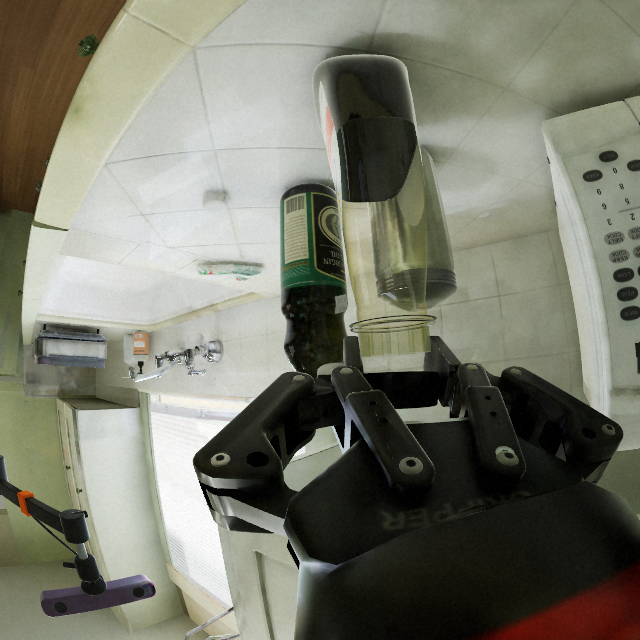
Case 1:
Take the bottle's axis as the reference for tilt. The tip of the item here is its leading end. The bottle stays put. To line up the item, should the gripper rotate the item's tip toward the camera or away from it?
Rotate the tip 4° toward the camera.

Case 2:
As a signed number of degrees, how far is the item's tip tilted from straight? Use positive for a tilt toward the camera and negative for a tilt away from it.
-4°

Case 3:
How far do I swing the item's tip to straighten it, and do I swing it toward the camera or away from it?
4°, toward the camera

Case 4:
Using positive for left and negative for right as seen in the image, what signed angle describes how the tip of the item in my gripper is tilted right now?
-3°
